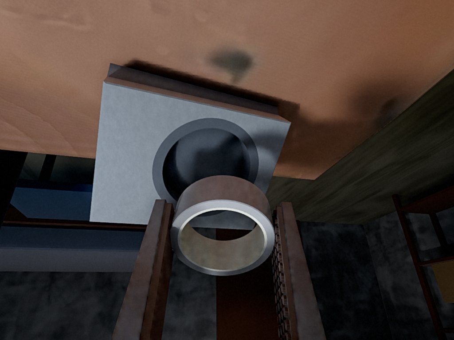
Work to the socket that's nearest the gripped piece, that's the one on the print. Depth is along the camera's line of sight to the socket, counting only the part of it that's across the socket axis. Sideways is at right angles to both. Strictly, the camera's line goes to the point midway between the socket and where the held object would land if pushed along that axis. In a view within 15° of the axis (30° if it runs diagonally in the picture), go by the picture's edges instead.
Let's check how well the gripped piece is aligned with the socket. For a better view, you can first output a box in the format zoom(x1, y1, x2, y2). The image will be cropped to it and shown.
zoom(120, 70, 310, 260)
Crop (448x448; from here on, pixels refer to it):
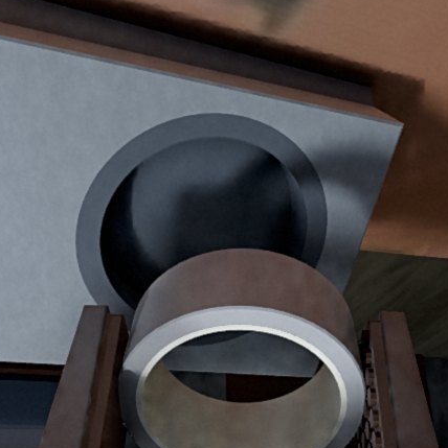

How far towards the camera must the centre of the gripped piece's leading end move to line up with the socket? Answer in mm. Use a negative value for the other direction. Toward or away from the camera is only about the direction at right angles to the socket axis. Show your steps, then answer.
Leading end at (243, 340), socket at (207, 238)
Gap along the axis ≈ 19.0 mm
Pushed straight in, it lands at (221, 294)
Its miss has a component of 56.1 px farther from the camera
Scale that way ≈ 3.77 px/mm
Offset = 56.1 / 3.77 = 14.9 mm
So: +14.9

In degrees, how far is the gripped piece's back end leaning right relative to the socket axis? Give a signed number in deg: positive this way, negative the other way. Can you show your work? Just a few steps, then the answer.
Leading end at (243, 340)
10 mm back along its center line: (242, 374)
If it were straight, that would be at (257, 368)
The difference has a component of 15.6 px left
At about 5.17 px/mm, that's 15.6 / 5.17 = 3.0 mm
Its back end leans asin(3.0 / 10) = 17° that way, so its leading end points right
So: -17

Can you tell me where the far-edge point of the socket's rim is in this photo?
(245, 316)

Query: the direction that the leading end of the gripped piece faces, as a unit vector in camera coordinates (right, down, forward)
[0.01, -0.53, 0.85]

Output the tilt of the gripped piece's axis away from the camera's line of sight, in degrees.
41 degrees

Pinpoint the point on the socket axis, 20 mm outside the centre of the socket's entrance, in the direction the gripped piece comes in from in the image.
(230, 282)

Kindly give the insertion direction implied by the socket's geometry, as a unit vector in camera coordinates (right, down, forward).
[-0.28, -0.42, 0.86]

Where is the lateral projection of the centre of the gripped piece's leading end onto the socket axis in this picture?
(229, 279)
